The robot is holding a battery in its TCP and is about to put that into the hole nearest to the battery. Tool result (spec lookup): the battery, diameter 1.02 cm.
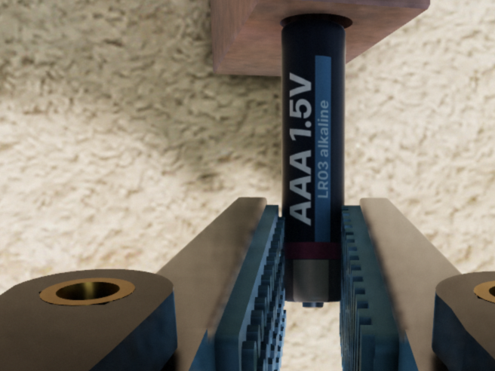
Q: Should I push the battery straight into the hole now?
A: No. Tilt the battery's back end 6° to the far side, pivoting on its leading end. Then slide it straight in.
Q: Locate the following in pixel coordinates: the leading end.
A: (313, 28)
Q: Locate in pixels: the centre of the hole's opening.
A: (316, 23)
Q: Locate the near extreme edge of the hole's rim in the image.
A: (316, 13)
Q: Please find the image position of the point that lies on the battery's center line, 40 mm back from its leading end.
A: (312, 280)
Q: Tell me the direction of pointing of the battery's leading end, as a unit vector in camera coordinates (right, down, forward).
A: [0.00, -1.00, -0.10]
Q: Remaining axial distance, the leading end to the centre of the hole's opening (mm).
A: 0.8 mm
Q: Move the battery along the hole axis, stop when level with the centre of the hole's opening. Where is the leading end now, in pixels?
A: (313, 23)
